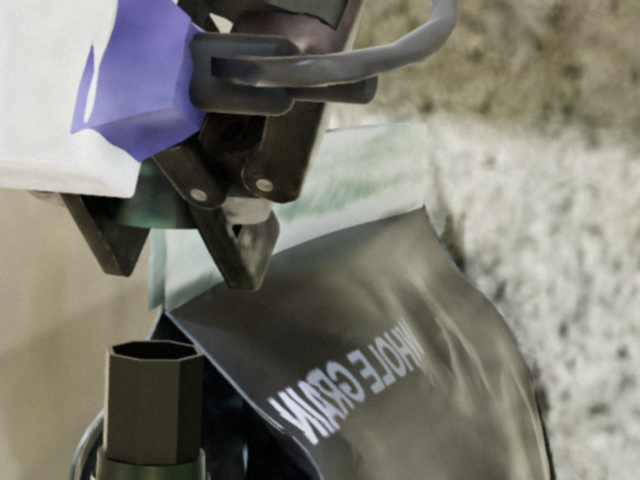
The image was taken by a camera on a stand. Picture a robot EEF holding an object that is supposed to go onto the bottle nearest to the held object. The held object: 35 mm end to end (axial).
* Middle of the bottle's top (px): [154, 350]
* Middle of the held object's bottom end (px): [170, 219]
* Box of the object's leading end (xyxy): [108, 210, 232, 229]
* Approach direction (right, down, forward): [-0.05, 0.99, 0.16]
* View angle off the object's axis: 81.0°
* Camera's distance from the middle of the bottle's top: 51.2 cm
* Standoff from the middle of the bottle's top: 34.5 mm
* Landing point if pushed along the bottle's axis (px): [165, 356]
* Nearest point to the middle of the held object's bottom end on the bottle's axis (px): [159, 215]
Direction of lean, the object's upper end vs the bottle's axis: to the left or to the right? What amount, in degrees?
Left, 0.6°
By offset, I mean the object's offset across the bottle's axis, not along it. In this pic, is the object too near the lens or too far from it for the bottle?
Too near
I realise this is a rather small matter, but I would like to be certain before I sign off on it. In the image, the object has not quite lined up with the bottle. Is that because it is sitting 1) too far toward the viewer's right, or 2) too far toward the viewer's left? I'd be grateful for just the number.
1
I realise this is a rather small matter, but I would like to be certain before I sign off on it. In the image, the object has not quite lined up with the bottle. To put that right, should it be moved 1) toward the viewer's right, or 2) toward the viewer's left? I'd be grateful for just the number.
2
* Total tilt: 0.6°
